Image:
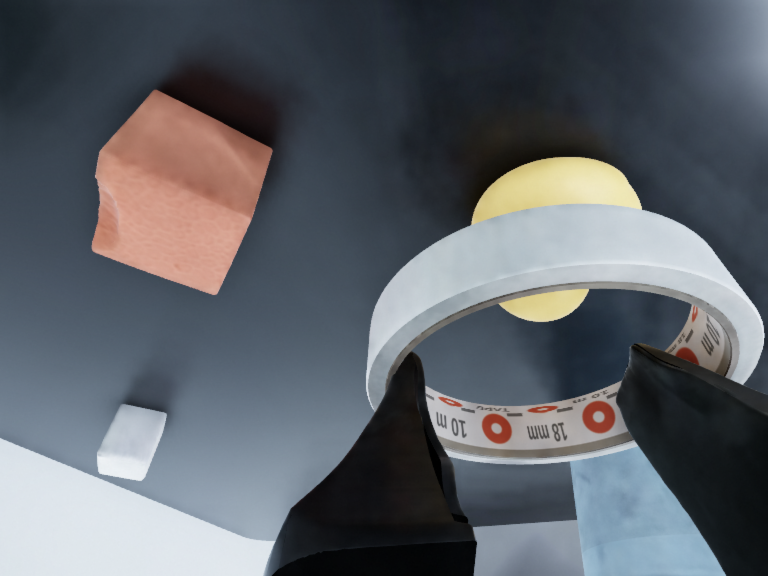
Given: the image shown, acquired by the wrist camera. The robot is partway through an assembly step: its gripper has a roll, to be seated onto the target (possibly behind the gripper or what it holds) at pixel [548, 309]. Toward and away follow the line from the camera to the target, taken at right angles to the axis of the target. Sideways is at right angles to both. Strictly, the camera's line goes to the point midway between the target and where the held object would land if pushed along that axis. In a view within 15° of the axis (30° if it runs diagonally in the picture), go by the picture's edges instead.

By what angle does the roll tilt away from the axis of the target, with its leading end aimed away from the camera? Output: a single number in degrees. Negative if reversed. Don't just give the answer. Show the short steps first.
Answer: If it were straight, the roll would be seen about 56° from end-on
It's seen about 54° from end-on
Its tail end leans 56 - 54 = 2° toward the camera, so its leading end points away from the camera
Answer: 2
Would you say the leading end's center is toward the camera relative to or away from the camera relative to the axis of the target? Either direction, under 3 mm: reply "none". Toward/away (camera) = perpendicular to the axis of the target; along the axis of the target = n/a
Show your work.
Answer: Leading end at (532, 336), target at (548, 309)
Gap along the axis ≈ 2.5 mm
Pushed straight on, it lands at (530, 329)
Its miss has a component of 15.8 px away from the camera
Scale that way ≈ 2.22 px/mm
Offset = 15.8 / 2.22 = 7.1 mm
Answer: Away
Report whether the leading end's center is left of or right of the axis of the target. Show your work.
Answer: Leading end at (532, 336), target at (548, 309)
Gap along the axis ≈ 2.5 mm
Pushed straight on, it lands at (530, 329)
Its miss has a component of 22.2 px left
Scale that way ≈ 3.9 px/mm
Offset = 22.2 / 3.9 = 5.7 mm
Answer: Left
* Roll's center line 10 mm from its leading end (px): (540, 367)
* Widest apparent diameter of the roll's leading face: 356 px
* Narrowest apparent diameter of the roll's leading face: 207 px
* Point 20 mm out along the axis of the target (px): (567, 375)
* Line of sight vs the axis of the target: 53°
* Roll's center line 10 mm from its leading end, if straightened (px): (540, 367)
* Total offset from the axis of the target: 9.1 mm
